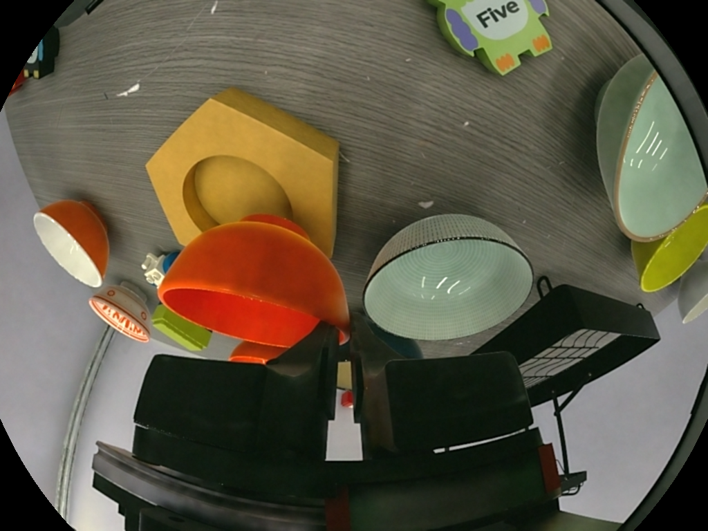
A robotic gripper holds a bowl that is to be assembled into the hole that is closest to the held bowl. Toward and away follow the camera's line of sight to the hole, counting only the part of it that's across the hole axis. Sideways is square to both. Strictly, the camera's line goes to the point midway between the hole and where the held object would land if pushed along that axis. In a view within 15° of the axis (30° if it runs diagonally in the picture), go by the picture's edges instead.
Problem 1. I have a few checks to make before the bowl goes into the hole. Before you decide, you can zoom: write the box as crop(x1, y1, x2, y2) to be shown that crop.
crop(140, 90, 470, 420)
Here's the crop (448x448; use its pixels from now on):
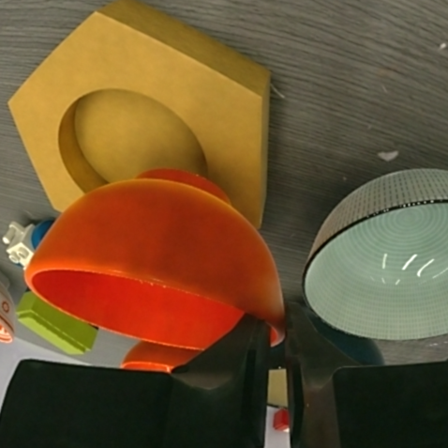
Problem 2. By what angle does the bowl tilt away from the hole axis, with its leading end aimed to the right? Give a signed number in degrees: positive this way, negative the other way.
-7.5
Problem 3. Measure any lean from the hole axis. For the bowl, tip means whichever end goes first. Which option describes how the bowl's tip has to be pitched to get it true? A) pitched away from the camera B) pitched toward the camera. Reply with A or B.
A
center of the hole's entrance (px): (128, 163)
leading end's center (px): (179, 200)
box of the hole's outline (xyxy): [58, 88, 207, 222]
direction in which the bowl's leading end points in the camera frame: [0.07, -0.88, 0.47]
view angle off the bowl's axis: 59.0°
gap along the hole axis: 5.4 mm
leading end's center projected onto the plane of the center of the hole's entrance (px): (182, 193)
